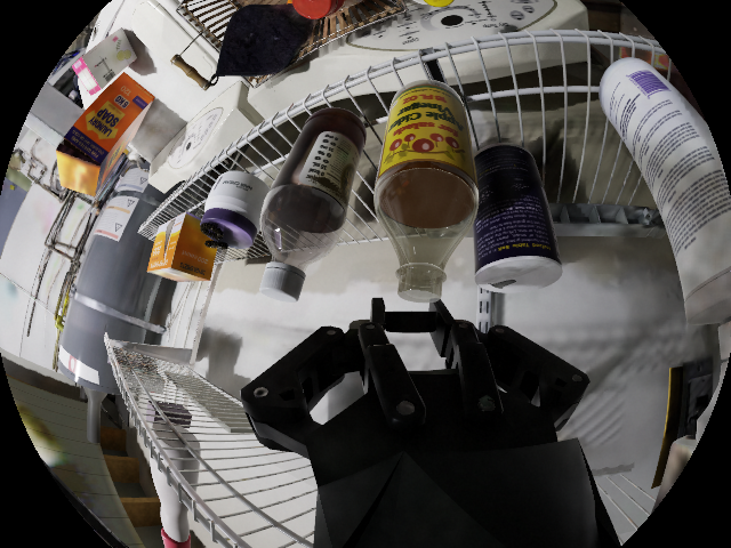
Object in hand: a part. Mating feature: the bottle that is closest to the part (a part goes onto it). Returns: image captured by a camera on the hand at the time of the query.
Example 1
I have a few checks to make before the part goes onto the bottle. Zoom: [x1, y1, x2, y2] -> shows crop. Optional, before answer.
[350, 260, 470, 380]
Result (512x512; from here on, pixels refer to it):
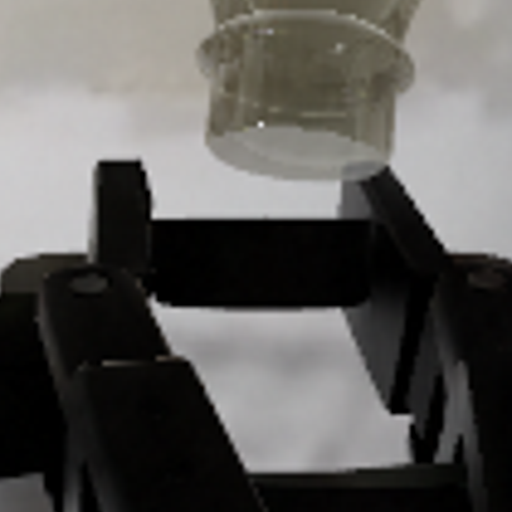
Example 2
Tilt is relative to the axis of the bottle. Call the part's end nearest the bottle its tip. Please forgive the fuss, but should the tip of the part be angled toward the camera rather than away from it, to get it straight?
No
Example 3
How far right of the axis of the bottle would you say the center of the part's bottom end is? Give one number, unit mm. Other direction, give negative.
-3.7
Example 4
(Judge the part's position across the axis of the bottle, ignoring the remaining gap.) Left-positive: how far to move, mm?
-3.7 mm
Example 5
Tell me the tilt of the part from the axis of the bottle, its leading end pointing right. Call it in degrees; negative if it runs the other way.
-6
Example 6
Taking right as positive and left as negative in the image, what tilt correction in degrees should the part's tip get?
6°
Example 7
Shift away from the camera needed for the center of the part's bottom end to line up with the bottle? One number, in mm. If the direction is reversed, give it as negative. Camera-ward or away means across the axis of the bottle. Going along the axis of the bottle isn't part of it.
-10.4
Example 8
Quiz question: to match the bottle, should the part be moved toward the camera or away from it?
Toward it
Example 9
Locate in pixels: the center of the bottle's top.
x=296, y=157
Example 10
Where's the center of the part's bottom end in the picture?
x=262, y=219
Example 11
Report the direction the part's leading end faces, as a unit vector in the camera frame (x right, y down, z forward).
[0.02, -0.99, 0.17]
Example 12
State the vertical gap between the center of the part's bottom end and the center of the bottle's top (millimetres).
6.2
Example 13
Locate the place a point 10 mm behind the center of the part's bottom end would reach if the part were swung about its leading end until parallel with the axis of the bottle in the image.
x=253, y=291
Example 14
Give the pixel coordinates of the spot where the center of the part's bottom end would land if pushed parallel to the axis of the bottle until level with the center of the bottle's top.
x=267, y=176
